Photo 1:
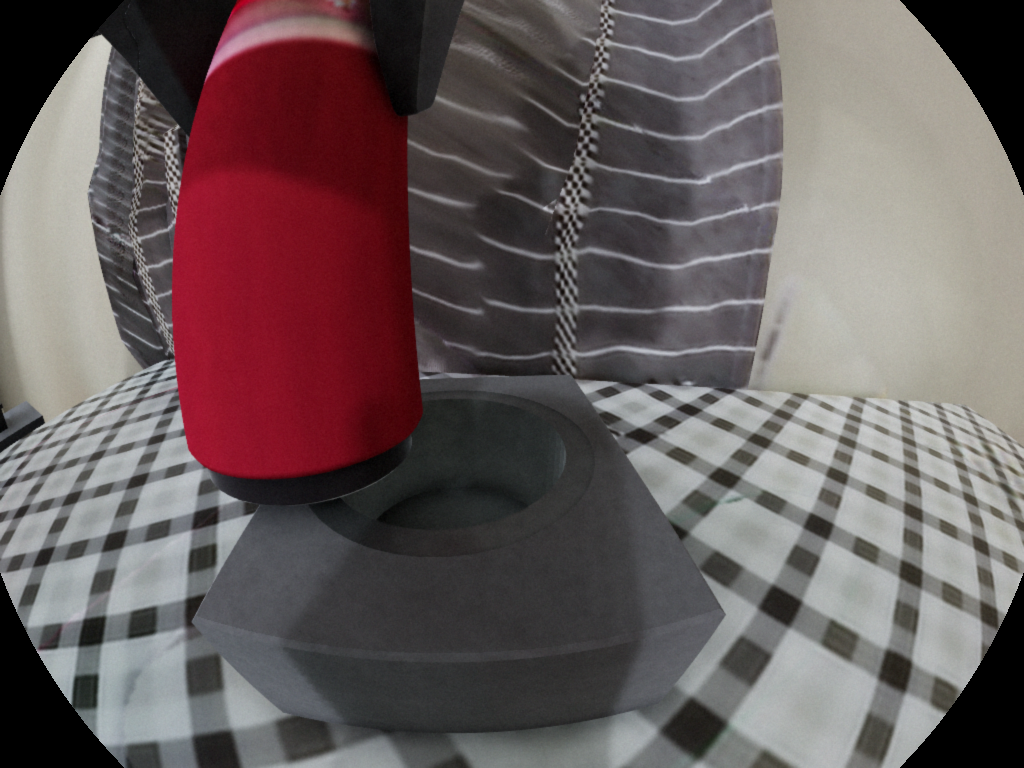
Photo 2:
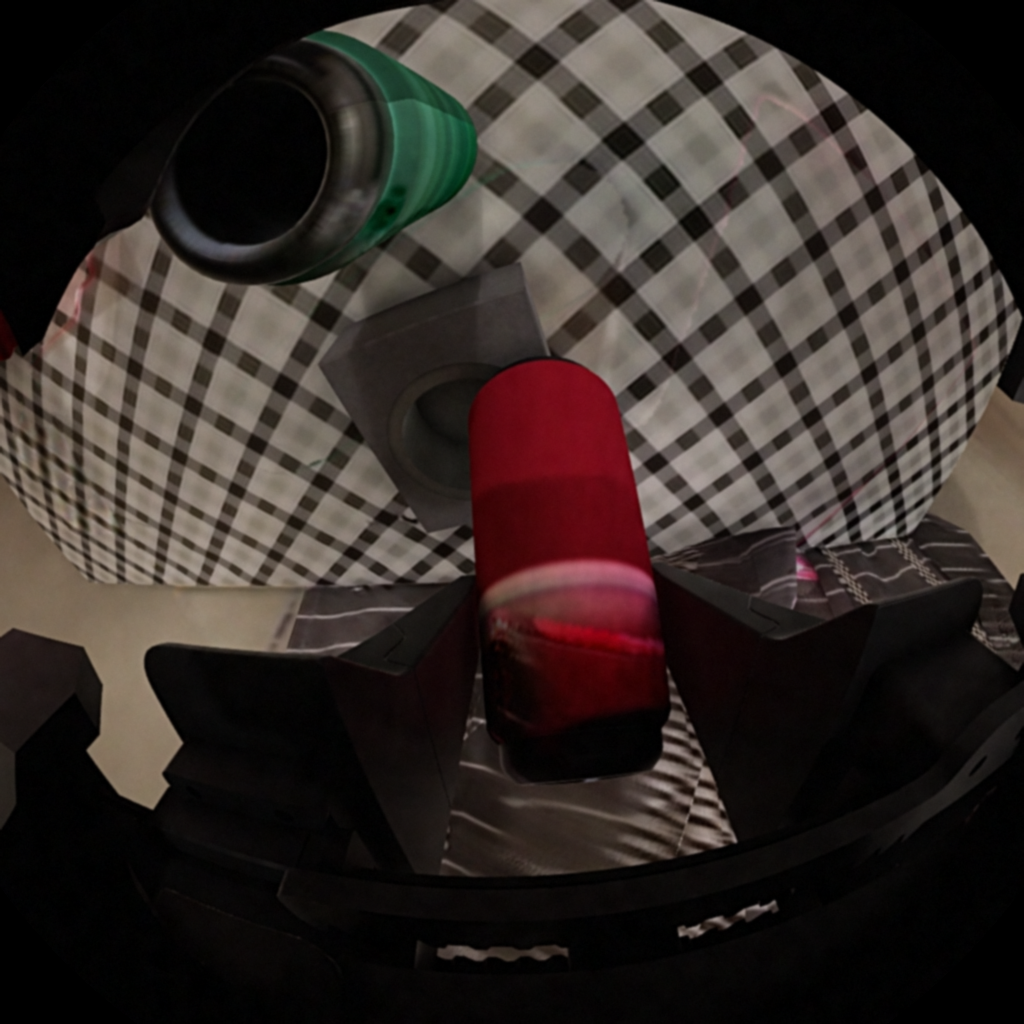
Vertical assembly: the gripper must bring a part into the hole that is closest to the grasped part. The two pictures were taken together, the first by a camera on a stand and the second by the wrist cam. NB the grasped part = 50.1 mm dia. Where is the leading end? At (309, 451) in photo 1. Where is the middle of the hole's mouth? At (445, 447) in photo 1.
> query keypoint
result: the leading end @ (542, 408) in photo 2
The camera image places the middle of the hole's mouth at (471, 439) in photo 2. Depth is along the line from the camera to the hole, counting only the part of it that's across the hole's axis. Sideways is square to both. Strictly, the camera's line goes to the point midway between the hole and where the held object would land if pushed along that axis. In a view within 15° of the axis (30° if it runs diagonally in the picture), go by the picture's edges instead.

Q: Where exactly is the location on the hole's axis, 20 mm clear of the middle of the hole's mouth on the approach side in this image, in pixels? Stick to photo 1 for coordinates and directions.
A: (438, 358)
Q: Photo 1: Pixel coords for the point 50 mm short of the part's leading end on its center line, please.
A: (292, 203)
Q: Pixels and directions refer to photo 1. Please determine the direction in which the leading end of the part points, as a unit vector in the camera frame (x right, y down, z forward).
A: [-0.01, 0.97, 0.26]
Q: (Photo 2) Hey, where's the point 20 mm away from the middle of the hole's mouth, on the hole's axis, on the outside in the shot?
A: (468, 474)
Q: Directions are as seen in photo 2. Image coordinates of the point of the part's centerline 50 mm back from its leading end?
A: (557, 527)
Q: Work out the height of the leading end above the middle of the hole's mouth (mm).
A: 3.1 mm
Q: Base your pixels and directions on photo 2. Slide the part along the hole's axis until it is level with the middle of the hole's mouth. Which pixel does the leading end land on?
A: (541, 403)
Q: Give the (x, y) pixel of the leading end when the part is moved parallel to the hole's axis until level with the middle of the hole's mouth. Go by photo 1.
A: (312, 464)
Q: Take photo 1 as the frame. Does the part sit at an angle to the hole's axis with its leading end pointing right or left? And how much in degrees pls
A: Left, 3°
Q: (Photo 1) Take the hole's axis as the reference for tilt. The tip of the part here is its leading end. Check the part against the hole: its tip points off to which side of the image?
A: Left
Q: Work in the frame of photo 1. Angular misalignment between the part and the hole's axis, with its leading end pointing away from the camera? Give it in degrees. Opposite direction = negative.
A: -6
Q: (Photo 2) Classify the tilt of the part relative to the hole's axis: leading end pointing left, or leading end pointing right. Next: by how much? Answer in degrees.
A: Left, 1°
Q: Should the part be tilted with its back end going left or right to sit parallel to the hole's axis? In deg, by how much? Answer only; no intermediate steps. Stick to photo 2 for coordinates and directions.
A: Left, 1°
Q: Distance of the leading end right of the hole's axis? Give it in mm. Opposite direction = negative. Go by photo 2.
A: 25.5
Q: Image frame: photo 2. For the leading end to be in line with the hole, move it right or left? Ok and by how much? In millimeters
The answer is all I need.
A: Left, 25.5 mm
